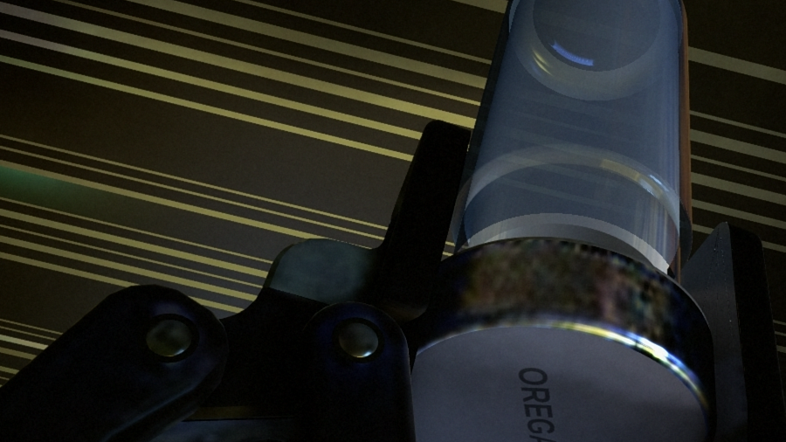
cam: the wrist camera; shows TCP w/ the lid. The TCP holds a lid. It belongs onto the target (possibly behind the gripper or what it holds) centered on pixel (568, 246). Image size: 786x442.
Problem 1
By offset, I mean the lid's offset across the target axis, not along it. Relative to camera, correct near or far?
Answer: Far
